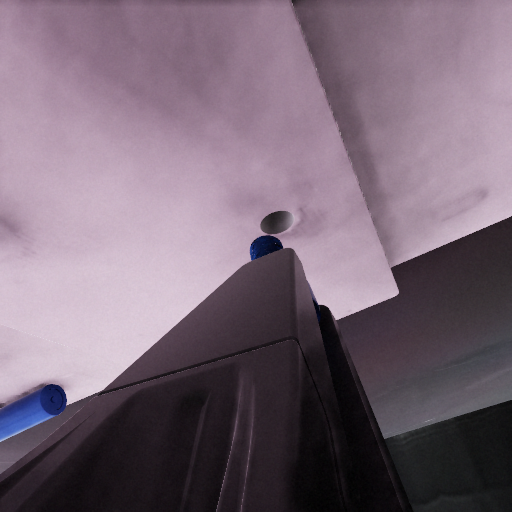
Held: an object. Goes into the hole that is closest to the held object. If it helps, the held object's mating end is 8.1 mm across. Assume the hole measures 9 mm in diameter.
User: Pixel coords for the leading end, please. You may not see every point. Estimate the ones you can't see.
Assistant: (265, 249)
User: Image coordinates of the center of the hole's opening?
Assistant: (277, 223)
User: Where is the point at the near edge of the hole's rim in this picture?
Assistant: (274, 212)
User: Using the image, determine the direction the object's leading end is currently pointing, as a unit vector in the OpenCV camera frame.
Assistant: [-0.12, -0.48, 0.87]
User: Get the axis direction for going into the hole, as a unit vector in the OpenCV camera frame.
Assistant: [-0.22, -0.79, 0.57]
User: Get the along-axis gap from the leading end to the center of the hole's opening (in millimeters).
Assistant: 9.0 mm
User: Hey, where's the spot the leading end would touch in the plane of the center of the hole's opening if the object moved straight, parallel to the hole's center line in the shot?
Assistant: (257, 221)
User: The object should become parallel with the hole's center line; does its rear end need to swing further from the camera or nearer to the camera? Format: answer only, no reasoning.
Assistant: further
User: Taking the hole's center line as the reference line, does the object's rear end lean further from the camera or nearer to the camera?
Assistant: nearer
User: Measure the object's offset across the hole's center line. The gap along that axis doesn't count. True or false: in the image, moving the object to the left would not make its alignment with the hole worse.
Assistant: False
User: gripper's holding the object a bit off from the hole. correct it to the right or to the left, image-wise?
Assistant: to the right
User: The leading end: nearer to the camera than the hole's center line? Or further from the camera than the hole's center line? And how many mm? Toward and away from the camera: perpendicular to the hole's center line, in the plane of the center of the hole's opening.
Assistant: nearer, 3.3 mm
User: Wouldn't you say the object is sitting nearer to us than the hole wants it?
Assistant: Yes
